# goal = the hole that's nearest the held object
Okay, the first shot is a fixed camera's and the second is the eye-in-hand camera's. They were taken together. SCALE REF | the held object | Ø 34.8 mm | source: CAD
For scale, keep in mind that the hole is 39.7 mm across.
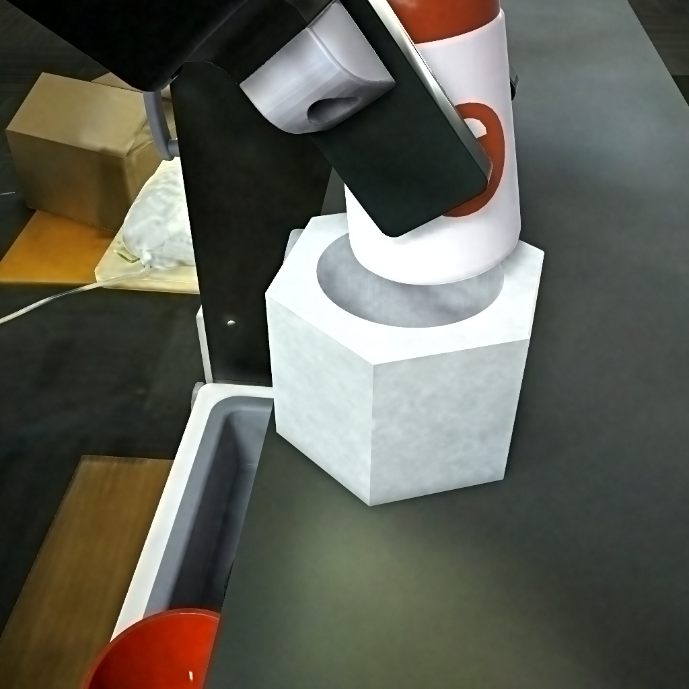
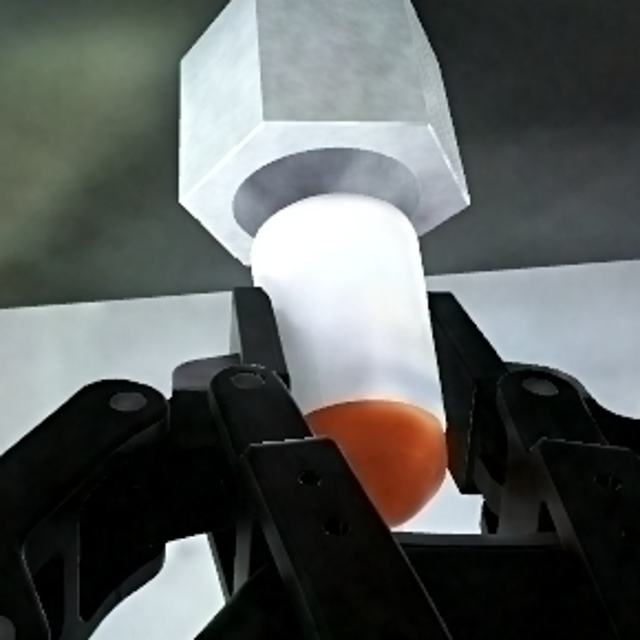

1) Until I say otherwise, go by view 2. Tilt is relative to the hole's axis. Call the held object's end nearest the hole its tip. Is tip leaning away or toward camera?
away
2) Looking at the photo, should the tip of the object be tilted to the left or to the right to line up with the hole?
To the right.
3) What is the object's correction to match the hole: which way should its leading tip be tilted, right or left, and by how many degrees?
Right, 1.6 degrees
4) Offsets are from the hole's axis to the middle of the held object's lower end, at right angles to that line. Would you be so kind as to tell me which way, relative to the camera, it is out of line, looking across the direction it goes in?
Away from the camera
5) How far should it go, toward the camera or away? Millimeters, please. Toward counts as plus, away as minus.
+5.0 mm
